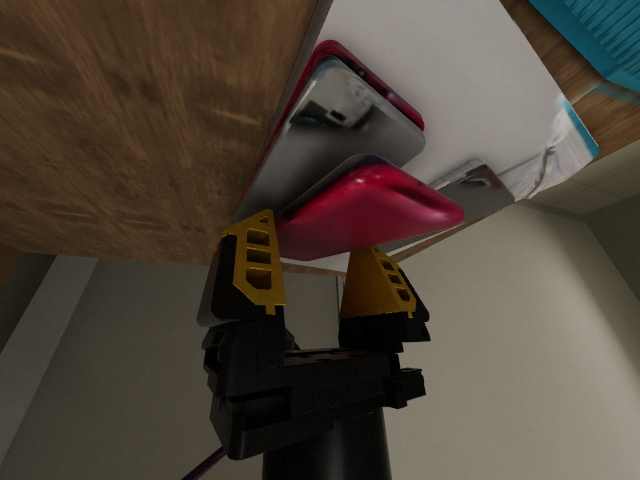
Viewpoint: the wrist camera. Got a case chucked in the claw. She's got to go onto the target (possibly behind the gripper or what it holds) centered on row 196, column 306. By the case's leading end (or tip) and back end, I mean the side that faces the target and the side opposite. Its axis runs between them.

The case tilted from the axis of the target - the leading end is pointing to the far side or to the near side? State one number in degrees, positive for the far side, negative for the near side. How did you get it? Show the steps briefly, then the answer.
Leading end at [319, 229]
10 mm back along its center line: [318, 243]
If it were straight, that would be at [319, 242]
The difference has a component of 1.1 px to the far side
At about 0.64 px/mm, that's 1.1 / 0.64 = 1.7 mm
Its back end leans asin(1.7 / 10) = 10° that way, so its leading end points to the near side
Answer: -10

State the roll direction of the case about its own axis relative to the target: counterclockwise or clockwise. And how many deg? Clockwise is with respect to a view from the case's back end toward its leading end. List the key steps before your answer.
Across its leading end, its midline runs from [272, 216] to [356, 239]
Matched to the target, that would run from [272, 216] to [356, 239]
So it's rolled about 0°
Answer: 0°

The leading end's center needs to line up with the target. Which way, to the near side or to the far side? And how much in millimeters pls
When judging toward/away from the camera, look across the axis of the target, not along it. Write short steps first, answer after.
Leading end at [319, 229], target at [306, 196]
Gap along the axis ≈ 19.2 mm
Pushed straight on, it lands at [319, 206]
Its miss has a component of 9.7 px to the far side
Scale that way ≈ 0.86 px/mm
Offset = 9.7 / 0.86 = 11.3 mm
Answer: near side, 11.3 mm

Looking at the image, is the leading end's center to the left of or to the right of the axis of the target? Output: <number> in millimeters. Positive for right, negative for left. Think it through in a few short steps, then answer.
Leading end at [319, 229], target at [306, 196]
Gap along the axis ≈ 19.2 mm
Pushed straight on, it lands at [319, 206]
Its miss has a component of 12.2 px right
Scale that way ≈ 1.42 px/mm
Offset = 12.2 / 1.42 = 8.6 mm
Answer: 8.6
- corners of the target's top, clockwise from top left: [324, 57], [432, 145], [300, 244], [230, 227]
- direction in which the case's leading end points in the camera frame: [0.07, -0.96, 0.28]
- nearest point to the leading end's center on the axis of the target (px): [306, 220]
